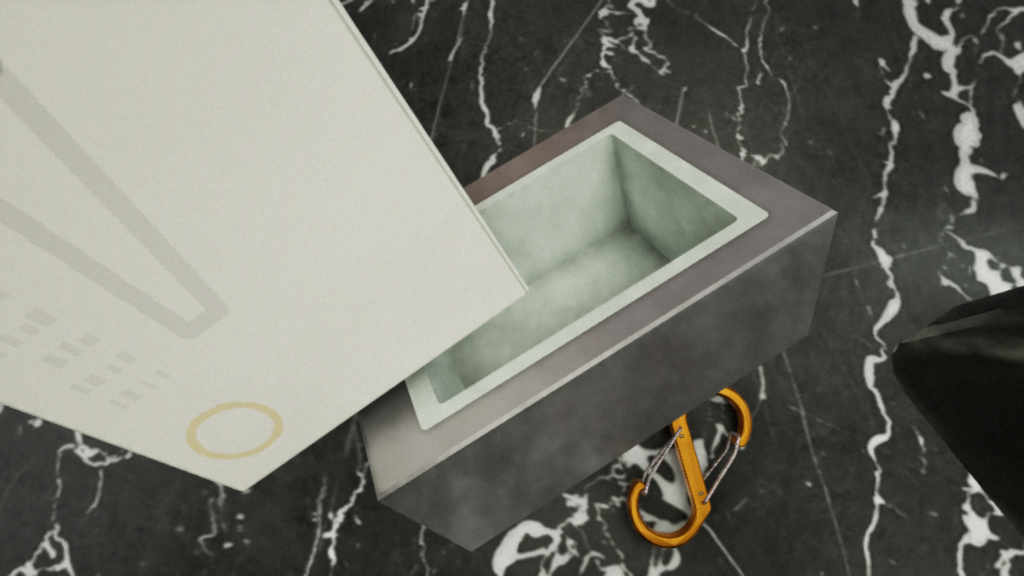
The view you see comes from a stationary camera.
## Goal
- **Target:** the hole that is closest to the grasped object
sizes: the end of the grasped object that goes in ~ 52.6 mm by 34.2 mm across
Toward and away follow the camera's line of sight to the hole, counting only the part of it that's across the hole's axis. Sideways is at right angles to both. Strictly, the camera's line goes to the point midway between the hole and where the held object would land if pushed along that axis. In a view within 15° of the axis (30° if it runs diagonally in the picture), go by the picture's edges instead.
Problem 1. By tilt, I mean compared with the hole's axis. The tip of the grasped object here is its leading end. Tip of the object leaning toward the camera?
Yes
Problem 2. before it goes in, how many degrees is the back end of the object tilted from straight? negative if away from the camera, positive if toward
-3°
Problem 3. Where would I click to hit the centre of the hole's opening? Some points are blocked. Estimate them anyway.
(539, 246)
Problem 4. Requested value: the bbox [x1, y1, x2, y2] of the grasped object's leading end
[243, 195, 533, 494]
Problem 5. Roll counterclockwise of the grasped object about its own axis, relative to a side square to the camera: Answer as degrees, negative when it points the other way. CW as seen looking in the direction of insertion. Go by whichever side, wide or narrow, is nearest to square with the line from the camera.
-21
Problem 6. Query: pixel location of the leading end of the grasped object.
(368, 322)
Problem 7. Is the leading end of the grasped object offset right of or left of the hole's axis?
left
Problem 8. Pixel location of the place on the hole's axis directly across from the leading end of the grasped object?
(533, 231)
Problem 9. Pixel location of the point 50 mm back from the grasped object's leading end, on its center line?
(57, 55)
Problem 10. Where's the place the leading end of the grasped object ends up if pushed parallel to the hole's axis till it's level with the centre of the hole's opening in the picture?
(380, 334)
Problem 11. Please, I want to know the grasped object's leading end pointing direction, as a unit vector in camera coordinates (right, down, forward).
[0.42, 0.59, 0.69]
